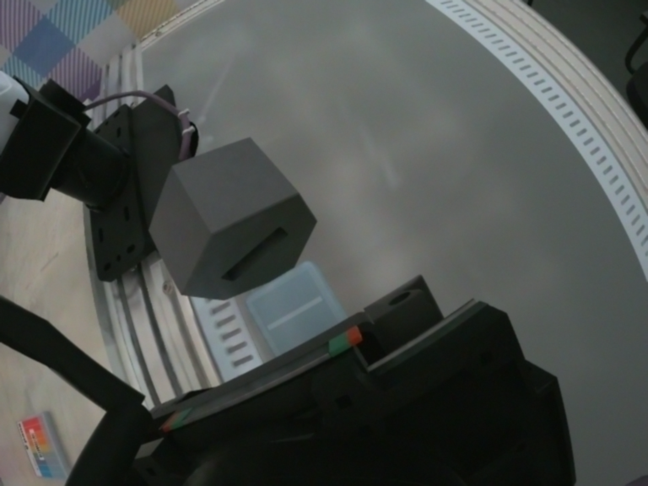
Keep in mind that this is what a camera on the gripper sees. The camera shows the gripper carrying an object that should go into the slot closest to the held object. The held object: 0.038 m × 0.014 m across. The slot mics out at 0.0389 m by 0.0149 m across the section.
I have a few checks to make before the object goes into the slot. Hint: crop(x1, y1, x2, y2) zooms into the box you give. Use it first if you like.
crop(190, 180, 370, 360)
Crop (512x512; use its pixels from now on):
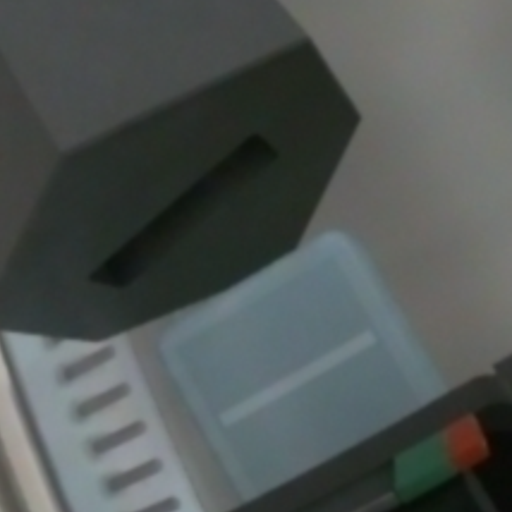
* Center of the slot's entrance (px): (184, 215)
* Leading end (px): (250, 282)
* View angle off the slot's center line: 67 degrees
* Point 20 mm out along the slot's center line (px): (249, 305)
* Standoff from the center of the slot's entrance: 17.0 mm
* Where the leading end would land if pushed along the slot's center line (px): (195, 207)
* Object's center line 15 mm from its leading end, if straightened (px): (303, 352)
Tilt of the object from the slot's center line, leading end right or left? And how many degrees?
8 degrees right
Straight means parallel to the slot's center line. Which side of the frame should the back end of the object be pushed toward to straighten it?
Right
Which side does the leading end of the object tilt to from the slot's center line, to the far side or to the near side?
Near side
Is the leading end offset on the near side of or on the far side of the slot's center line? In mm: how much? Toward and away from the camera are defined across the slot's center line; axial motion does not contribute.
0.2 mm to the near side
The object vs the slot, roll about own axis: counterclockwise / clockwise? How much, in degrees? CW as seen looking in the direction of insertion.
1 degree clockwise
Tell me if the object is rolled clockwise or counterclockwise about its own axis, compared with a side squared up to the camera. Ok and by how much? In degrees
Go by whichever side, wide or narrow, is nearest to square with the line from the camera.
11 degrees counterclockwise
